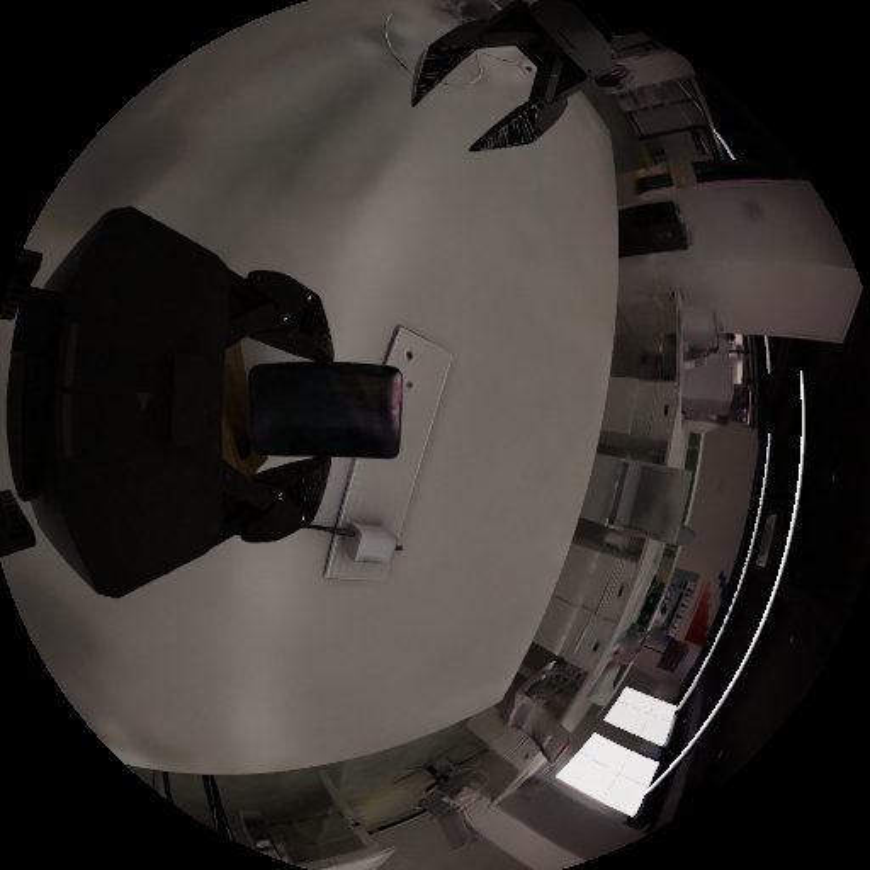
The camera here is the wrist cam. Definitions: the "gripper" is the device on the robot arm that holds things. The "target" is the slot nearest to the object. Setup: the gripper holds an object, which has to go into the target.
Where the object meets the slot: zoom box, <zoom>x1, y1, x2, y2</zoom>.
<zoom>160, 220, 490, 550</zoom>
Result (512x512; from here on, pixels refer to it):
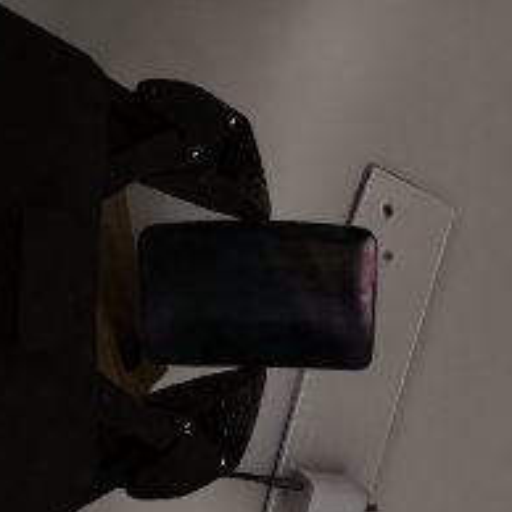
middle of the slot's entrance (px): (116, 297)
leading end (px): (141, 292)
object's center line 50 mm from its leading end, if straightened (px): (246, 266)
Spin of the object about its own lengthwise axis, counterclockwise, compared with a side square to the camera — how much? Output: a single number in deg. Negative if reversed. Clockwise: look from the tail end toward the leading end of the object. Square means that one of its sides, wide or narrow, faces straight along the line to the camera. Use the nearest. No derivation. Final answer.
+10
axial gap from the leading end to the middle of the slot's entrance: 13.3 mm
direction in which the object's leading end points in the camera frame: [-0.99, -0.03, -0.17]
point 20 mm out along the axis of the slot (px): (154, 287)
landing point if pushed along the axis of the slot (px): (116, 299)
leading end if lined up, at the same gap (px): (141, 290)
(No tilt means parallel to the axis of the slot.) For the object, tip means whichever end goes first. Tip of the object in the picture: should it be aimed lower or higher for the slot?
lower
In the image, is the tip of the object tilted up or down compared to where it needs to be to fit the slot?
up
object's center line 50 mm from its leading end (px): (248, 294)
